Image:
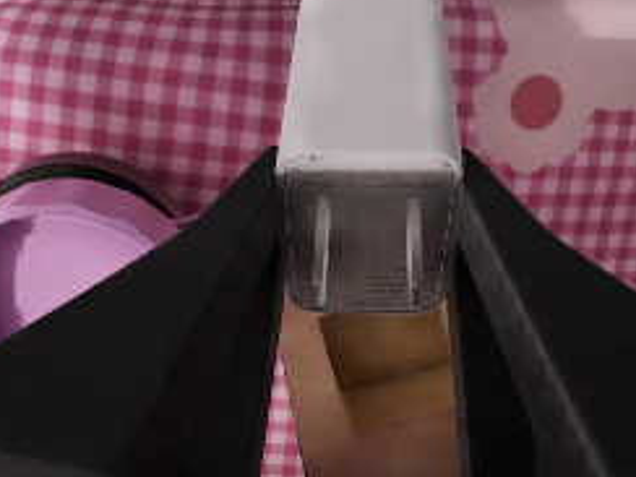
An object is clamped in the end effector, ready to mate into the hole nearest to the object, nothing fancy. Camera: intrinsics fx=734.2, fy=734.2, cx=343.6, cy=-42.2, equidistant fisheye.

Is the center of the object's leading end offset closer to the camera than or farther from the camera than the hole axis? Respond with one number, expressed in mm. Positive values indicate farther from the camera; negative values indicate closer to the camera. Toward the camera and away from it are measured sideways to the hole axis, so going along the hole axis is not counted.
+0.7
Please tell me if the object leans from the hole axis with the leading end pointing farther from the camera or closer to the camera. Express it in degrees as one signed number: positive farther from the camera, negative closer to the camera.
+29
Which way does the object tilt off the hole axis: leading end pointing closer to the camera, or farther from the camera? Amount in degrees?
farther, 29°
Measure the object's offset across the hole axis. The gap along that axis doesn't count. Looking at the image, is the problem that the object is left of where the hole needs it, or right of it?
It's left of it.
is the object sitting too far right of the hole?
no
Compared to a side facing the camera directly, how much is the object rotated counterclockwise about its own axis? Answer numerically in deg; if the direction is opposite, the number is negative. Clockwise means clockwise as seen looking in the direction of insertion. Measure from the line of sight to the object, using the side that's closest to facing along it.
0
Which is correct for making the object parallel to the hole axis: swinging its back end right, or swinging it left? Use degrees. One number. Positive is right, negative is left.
-8
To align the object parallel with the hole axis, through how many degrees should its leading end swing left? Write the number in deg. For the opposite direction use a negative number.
-8
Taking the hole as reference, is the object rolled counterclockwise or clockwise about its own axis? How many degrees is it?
clockwise, 15°
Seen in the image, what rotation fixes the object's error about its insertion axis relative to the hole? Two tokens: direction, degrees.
anticlockwise 15
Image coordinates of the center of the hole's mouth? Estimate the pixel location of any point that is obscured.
(400, 350)
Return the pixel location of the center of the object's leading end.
(367, 219)
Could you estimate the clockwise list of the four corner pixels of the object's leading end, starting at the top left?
(314, 140), (422, 141), (432, 315), (297, 312)
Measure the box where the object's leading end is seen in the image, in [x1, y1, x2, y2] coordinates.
[297, 140, 432, 315]
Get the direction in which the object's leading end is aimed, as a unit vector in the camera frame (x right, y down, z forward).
[0.00, 0.87, 0.50]
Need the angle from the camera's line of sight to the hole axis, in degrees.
57°
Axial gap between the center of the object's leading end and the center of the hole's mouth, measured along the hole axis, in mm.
30.5 mm
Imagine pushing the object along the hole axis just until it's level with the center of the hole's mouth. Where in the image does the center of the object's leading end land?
(393, 349)
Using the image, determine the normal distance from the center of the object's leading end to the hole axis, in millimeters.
1.7 mm
